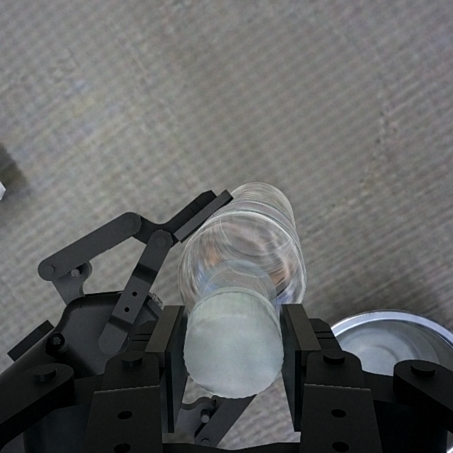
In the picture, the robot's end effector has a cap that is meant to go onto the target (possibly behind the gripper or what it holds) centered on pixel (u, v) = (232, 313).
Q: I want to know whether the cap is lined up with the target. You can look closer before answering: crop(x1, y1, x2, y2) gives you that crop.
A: crop(180, 250, 330, 400)
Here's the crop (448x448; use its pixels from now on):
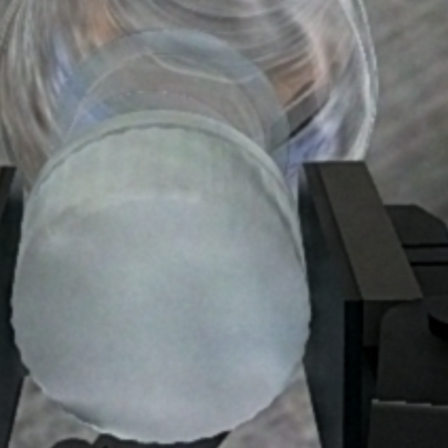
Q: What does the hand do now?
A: Tilt the cap's back end 6° left and 7° toward the camera, pivoting on its leading end. Move the cap 1.6 mm left. Then push it straight on.
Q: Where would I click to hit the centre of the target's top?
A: (156, 190)
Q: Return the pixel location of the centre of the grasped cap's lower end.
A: (160, 237)
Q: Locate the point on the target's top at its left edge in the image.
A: (53, 166)
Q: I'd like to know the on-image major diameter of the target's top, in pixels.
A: 211 px
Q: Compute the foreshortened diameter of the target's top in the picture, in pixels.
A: 197 px
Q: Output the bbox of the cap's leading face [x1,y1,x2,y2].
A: [22, 109, 300, 357]
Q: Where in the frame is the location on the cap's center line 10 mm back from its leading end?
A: (159, 288)
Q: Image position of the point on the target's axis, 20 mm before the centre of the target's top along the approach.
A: (140, 258)
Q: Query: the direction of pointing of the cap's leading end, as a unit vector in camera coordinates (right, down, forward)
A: [0.03, -0.32, 0.95]
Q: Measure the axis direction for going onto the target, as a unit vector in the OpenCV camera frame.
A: [0.10, -0.18, 0.98]
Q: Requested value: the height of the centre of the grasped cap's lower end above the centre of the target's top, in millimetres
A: 14.2 mm
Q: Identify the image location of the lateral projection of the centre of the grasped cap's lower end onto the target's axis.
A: (145, 237)
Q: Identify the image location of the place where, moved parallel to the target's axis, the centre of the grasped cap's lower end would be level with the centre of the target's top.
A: (170, 190)
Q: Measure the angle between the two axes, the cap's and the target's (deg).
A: 9°
